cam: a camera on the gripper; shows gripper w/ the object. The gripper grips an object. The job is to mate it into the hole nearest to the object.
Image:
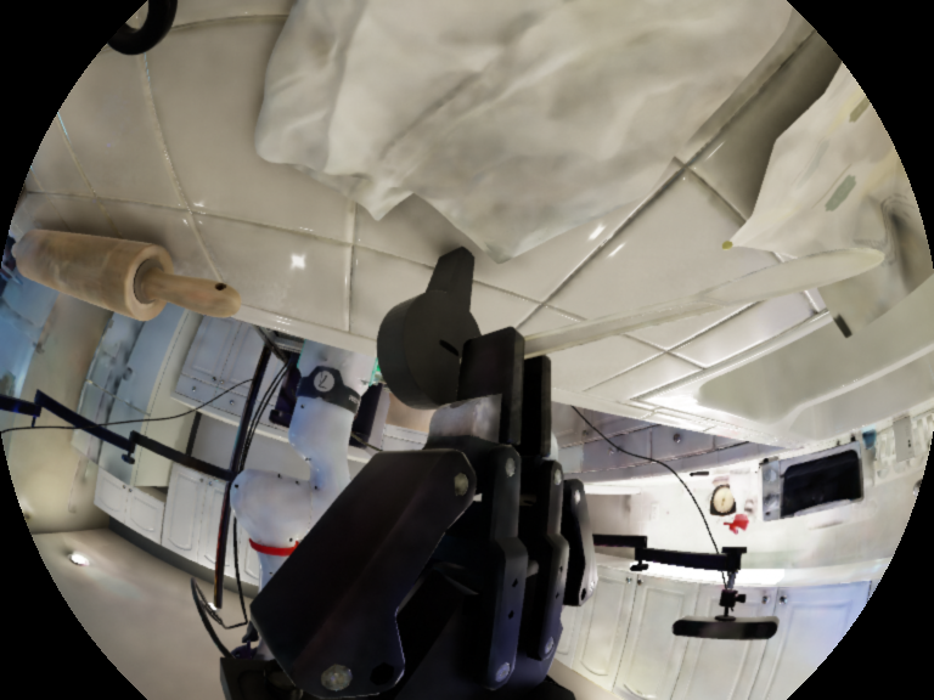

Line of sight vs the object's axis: 50.3 degrees
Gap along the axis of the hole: 2.2 mm
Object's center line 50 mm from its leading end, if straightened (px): x=581, y=338
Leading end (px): x=461, y=363
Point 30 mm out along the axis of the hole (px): x=514, y=331

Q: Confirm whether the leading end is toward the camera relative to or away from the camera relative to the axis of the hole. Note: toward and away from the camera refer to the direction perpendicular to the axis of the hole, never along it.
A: Away

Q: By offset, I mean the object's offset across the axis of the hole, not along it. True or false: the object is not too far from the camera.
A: False
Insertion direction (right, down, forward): [-0.77, 0.18, 0.62]

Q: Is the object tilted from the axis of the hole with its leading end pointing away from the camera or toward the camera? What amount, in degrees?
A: 0.0 degrees
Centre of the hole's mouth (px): x=449, y=347
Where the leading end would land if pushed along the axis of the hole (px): x=457, y=364
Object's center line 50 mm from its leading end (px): x=580, y=334

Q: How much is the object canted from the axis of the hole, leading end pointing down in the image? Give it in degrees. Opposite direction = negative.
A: +1.5

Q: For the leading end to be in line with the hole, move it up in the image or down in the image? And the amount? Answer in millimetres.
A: Up, 7.1 mm

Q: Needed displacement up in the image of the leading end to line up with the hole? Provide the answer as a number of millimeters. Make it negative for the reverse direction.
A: +7.1
